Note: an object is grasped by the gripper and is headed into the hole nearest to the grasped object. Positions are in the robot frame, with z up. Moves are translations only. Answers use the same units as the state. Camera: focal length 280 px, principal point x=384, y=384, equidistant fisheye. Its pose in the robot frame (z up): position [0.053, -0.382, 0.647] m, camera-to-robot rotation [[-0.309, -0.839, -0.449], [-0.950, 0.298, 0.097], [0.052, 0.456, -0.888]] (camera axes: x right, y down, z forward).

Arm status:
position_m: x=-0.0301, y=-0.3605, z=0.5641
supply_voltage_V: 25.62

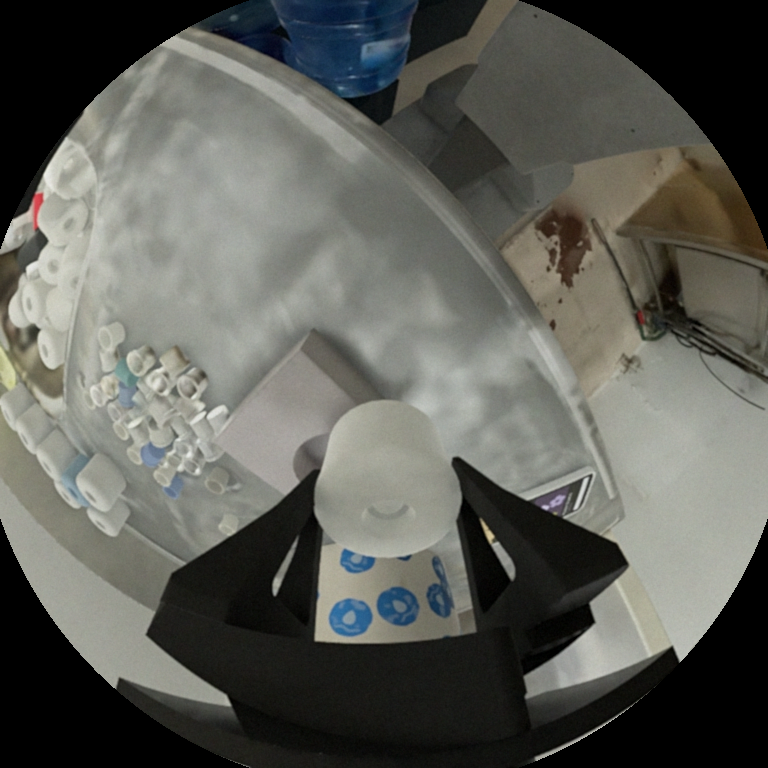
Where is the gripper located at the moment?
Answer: x=-0.0301, y=-0.3605, z=0.5641
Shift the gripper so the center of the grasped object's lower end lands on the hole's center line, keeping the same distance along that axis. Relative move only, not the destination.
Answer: x=-0.0183, y=0.0336, z=0.0000
